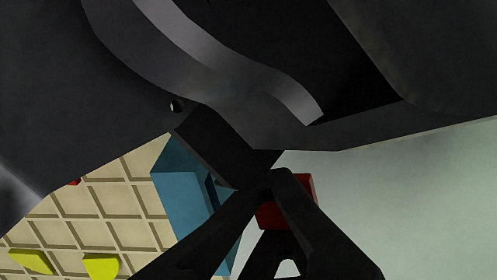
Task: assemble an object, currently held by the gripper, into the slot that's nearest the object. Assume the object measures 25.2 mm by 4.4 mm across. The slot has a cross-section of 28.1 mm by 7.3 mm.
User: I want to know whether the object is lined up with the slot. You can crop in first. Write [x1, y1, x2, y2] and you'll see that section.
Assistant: [130, 110, 300, 280]
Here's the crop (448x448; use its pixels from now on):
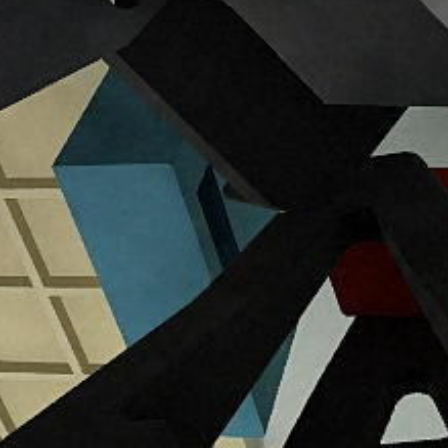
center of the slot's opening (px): (226, 245)
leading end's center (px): (324, 246)
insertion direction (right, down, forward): [-0.96, 0.04, 0.29]
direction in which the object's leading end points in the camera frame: [-0.93, 0.05, 0.37]
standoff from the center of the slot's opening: 17.2 mm
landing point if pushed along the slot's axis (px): (216, 246)
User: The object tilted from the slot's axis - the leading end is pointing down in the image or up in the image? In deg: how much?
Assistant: 0 degrees
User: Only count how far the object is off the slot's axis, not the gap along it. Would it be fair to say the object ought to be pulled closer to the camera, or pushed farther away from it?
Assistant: pushed
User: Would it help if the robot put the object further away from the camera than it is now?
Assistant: Yes
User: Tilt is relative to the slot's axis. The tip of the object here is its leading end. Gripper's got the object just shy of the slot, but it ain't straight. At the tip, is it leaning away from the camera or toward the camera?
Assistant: Away
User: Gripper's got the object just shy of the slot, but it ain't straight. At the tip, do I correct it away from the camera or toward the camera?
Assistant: Toward
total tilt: 5 degrees
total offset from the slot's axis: 4.1 mm
